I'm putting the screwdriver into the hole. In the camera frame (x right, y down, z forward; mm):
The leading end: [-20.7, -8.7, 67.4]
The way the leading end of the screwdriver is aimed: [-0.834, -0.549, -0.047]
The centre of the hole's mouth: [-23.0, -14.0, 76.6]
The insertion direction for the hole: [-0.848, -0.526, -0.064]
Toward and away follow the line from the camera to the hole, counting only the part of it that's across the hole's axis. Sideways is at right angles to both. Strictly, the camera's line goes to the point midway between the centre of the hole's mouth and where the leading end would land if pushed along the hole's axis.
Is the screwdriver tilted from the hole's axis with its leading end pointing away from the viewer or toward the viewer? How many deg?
1° away

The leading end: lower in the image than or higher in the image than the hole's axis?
Lower

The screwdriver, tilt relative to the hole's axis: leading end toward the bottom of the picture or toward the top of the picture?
Up

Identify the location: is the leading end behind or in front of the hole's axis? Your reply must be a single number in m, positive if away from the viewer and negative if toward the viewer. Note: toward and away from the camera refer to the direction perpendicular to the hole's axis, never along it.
-0.009
